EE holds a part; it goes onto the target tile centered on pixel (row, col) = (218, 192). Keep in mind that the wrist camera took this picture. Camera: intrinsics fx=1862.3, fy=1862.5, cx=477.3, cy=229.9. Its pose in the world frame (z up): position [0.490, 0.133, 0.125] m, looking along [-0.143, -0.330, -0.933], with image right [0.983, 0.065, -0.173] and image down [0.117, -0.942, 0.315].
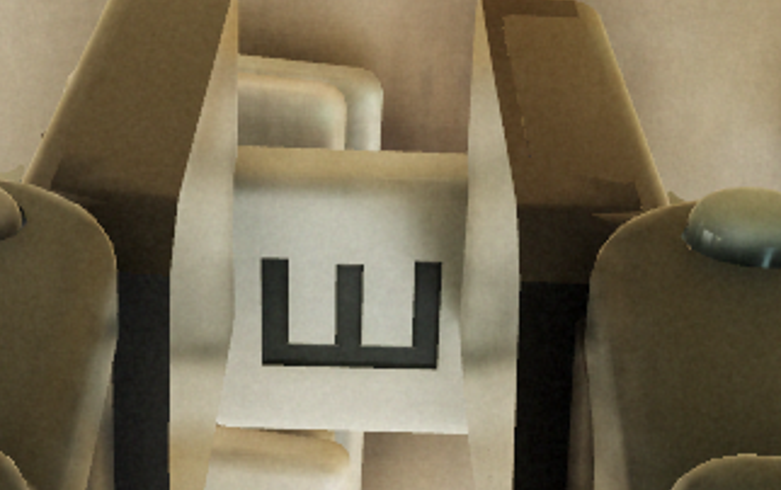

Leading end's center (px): (355, 277)
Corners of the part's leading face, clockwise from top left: (204, 142), (511, 153), (494, 402), (210, 394)
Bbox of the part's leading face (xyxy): [204, 142, 511, 402]
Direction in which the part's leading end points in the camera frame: [-0.02, -0.51, 0.86]
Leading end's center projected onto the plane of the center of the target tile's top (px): (376, 248)
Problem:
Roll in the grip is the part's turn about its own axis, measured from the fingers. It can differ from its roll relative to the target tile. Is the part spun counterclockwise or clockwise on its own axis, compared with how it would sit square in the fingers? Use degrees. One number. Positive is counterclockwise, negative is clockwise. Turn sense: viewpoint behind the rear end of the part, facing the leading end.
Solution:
+1
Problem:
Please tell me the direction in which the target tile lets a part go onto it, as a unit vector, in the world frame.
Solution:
[0.00, 0.00, -1.00]
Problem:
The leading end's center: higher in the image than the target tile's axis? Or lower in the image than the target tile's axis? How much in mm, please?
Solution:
Lower, 1.4 mm
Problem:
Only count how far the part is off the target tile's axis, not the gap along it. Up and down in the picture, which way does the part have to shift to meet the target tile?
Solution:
Up
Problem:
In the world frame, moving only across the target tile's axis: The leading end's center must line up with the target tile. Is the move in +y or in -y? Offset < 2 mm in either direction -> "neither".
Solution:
neither
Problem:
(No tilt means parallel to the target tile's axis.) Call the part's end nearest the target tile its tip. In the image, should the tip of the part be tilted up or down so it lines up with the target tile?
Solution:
down
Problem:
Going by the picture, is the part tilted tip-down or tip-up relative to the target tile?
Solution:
tip-up
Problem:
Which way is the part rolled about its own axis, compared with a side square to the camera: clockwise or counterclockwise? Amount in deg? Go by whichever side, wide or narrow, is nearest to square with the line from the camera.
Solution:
Counterclockwise, 2 deg
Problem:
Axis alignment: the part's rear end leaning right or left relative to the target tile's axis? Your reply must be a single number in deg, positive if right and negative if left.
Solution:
+11
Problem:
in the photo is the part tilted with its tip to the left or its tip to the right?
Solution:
left
